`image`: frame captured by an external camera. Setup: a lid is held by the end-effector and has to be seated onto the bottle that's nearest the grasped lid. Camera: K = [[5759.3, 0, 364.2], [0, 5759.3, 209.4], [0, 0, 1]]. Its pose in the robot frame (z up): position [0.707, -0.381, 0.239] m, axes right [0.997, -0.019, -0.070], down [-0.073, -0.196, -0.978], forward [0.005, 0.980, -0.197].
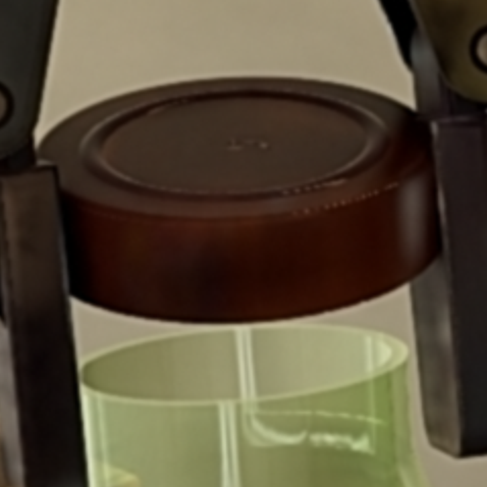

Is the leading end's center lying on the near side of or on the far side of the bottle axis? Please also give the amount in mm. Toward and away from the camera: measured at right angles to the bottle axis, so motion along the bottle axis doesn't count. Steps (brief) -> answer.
Leading end at (240,246), bottle at (234,363)
Gap along the axis ≈ 11.3 mm
Pushed straight on, it lands at (247,345)
Its miss has a component of 16.4 px to the far side
Scale that way ≈ 1.99 px/mm
Offset = 16.4 / 1.99 = 8.2 mm
=> far side, 8.2 mm
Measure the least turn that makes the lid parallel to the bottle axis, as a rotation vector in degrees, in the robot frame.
[-10, -1, 0]
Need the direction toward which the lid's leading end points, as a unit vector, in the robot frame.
[-0.02, 0.18, -0.98]
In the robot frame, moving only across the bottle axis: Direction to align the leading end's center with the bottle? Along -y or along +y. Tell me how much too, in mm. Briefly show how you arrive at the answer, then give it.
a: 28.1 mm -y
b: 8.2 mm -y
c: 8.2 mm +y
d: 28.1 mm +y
Move right ≈ -1.6 mm, along [1.00, 0.02, 0.00]
Move to the far side ≈ -8.2 mm, along [-0.02, 1.00, 0.00]
y: -1.6 × 0.02 + -8.2 × 1.0 = -8.2 mm
=> b
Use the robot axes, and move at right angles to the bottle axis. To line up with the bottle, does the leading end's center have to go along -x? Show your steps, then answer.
Move right ≈ -1.6 mm, along [1.00, 0.02, 0.00]
Move to the far side ≈ -8.2 mm, along [-0.02, 1.00, 0.00]
x: -1.6 × 1.0 + -8.2 × -0.02 = -1.4 mm
=> yes
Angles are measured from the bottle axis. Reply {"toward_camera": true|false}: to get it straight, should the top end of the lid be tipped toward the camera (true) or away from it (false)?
{"toward_camera": false}
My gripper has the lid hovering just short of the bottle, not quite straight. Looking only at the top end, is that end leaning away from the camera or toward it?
Toward the camera.
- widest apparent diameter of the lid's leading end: 406 px
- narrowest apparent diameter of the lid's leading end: 152 px
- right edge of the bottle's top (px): (410,349)
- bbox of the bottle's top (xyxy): [61, 323, 408, 405]
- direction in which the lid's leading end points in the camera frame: [0.04, 0.93, 0.37]
